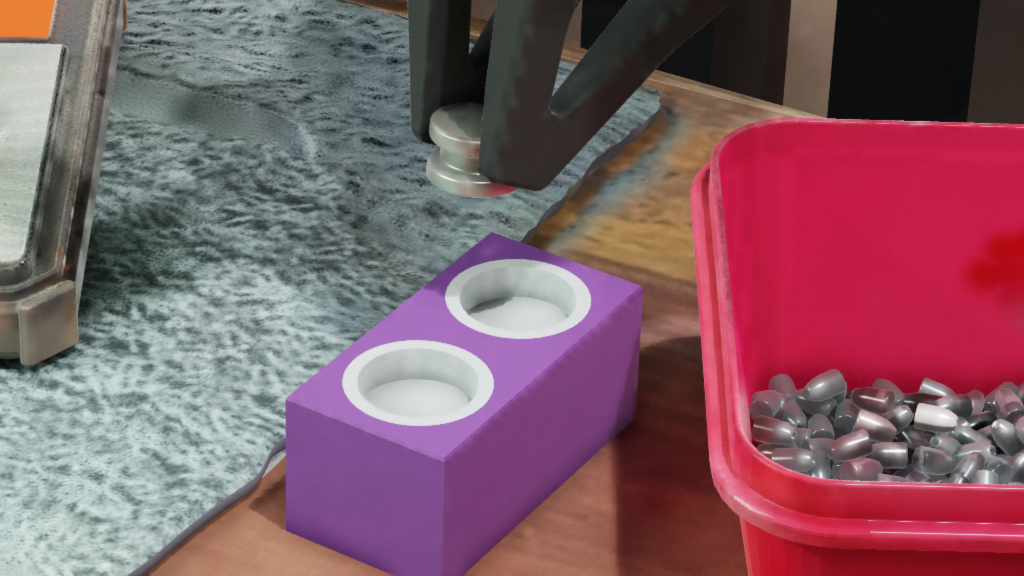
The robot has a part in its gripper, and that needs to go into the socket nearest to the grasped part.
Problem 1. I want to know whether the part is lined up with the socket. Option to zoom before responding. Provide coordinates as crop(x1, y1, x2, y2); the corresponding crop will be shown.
crop(320, 30, 720, 430)
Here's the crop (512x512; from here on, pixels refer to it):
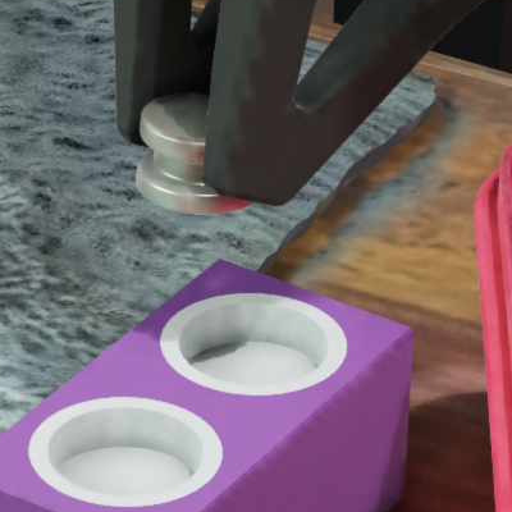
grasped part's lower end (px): (197, 188)
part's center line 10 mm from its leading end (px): (202, 122)
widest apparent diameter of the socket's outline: 151 px
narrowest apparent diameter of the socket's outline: 82 px
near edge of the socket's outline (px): (252, 385)
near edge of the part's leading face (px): (196, 216)
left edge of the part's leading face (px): (135, 184)
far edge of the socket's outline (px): (254, 302)
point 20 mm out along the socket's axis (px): (258, 219)
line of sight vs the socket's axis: 57°
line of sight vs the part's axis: 64°
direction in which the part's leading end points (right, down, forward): [-0.08, 0.89, 0.46]
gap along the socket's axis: 22 mm
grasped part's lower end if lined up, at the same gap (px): (258, 205)
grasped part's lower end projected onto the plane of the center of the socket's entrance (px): (193, 326)
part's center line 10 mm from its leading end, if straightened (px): (199, 125)
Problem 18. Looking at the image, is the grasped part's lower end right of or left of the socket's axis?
left
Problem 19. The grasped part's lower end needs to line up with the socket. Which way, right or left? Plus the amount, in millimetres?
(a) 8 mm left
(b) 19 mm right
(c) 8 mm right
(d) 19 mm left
c
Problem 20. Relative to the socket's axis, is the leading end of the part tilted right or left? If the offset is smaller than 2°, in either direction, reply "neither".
left
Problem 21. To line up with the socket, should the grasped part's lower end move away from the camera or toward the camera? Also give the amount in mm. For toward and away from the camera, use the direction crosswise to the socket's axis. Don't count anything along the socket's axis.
toward, 4 mm
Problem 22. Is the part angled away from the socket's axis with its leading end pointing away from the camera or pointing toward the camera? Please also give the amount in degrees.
toward, 5°
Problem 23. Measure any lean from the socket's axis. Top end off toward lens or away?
away
